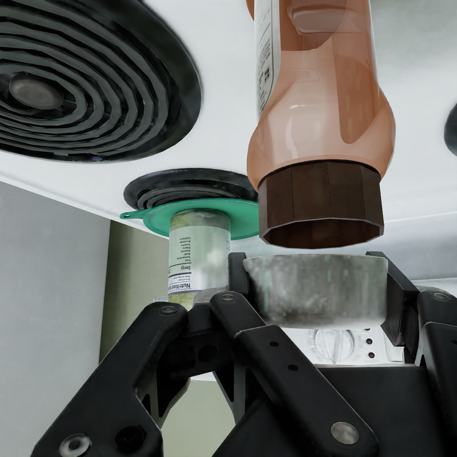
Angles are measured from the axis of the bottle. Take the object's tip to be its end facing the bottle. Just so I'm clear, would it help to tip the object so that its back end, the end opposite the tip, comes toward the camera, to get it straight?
Yes

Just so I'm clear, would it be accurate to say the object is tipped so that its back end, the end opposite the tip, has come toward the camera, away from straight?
No

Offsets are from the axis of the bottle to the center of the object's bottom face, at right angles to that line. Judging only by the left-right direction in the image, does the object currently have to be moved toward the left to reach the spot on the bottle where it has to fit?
No

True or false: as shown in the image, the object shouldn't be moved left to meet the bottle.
True

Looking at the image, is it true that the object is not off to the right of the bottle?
Yes

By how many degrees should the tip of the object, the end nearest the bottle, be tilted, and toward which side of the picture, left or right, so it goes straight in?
1.7° to the left
